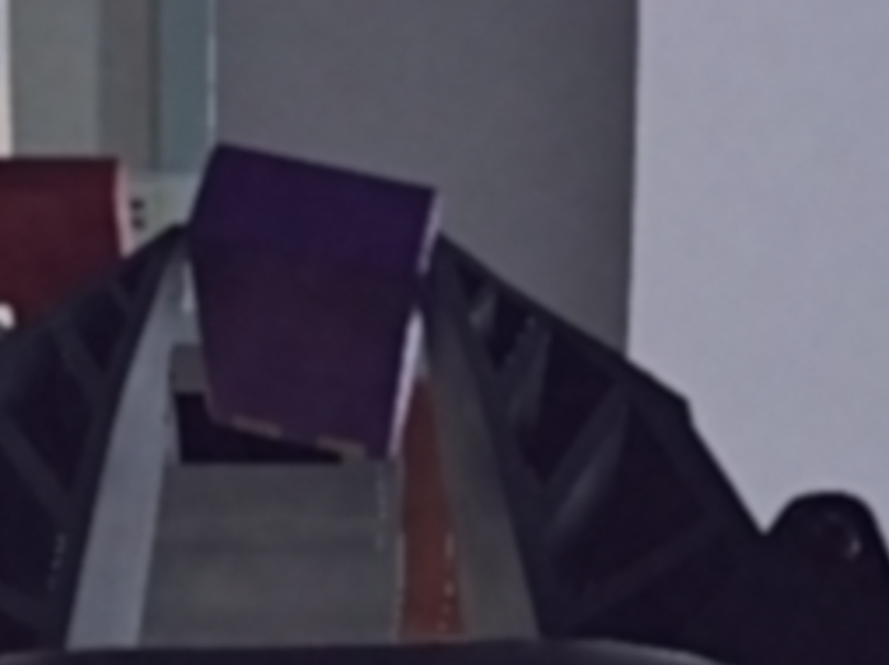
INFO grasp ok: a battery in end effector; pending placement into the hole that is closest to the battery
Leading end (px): (309, 404)
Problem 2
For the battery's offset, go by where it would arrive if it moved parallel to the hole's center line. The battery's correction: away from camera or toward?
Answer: Away from the camera.
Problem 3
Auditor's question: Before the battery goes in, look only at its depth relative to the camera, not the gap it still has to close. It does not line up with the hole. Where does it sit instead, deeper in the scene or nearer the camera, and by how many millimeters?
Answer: Nearer the camera, 12 mm
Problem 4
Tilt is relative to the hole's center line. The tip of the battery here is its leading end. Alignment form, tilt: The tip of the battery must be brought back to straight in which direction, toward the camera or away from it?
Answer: The tip must be brought back 12° toward the camera.
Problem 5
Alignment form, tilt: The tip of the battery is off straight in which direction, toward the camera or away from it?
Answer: The tip is off straight by 12° away from the camera.
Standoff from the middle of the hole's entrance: 22 mm
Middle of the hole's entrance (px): (255, 427)
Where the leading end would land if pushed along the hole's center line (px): (308, 494)
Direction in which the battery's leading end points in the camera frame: [-0.01, 0.57, 0.82]
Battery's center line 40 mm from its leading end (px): (312, 252)
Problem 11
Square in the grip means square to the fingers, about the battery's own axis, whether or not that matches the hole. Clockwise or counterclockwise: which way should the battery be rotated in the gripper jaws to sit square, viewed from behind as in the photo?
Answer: Counterclockwise
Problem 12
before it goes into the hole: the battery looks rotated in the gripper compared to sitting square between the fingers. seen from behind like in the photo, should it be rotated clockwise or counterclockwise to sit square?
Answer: counterclockwise
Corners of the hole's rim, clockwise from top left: (171, 390), (340, 390), (343, 465), (166, 465)
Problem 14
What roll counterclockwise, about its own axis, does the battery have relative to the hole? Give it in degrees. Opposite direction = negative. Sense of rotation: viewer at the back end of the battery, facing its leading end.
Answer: -15
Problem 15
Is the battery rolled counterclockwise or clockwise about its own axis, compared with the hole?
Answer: Clockwise
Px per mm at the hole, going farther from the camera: 5.6
